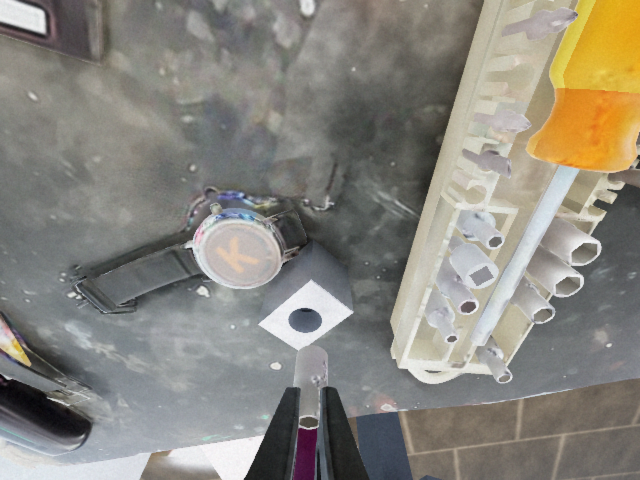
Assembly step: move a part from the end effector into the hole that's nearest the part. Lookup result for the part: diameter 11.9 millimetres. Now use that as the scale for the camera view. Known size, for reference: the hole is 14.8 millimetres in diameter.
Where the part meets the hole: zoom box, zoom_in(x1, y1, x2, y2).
zoom_in(200, 260, 380, 440)
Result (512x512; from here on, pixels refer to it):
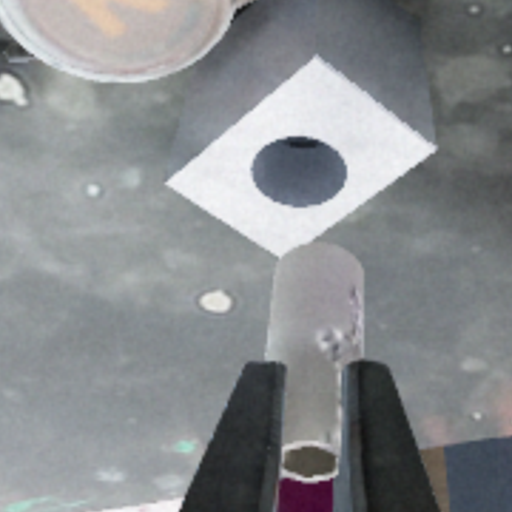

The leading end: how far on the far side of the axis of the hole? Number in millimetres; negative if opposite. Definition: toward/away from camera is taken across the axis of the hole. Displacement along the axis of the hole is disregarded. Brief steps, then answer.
Leading end at (319, 270), hole at (299, 172)
Gap along the axis ≈ 16.0 mm
Pushed straight in, it lands at (322, 183)
Its miss has a component of 9.4 px to the far side
Scale that way ≈ 4.78 px/mm
Offset = 9.4 / 4.78 = 2.0 mm
Answer: +2.0

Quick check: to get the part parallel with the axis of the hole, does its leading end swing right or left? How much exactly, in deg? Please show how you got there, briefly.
Leading end at (319, 270)
20 mm back along its center line: (311, 416)
If it were straight, that would be at (313, 417)
The difference has a component of 2.0 px left
At about 8.71 px/mm, that's 2.0 / 8.71 = 0.2 mm
Its tail end leans asin(0.2 / 20) = 1° that way, so its leading end points right
Answer: 1° left

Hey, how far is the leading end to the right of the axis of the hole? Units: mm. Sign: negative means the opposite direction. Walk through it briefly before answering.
Leading end at (319, 270), hole at (299, 172)
Gap along the axis ≈ 16.0 mm
Pushed straight in, it lands at (322, 183)
Its miss has a component of 23.9 px right
Scale that way ≈ 6.52 px/mm
Offset = 23.9 / 6.52 = 3.7 mm
Answer: +3.7

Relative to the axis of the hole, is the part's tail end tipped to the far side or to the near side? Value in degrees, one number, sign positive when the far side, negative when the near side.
0

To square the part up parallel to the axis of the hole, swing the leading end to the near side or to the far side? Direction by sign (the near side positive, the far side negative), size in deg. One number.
0

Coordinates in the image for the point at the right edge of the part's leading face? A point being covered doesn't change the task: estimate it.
(363, 273)

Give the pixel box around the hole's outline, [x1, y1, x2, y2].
[250, 136, 347, 207]

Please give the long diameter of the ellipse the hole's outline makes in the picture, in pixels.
97

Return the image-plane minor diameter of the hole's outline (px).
71

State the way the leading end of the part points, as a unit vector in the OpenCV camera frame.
[0.02, -0.48, 0.88]

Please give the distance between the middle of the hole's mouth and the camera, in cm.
12.8 cm
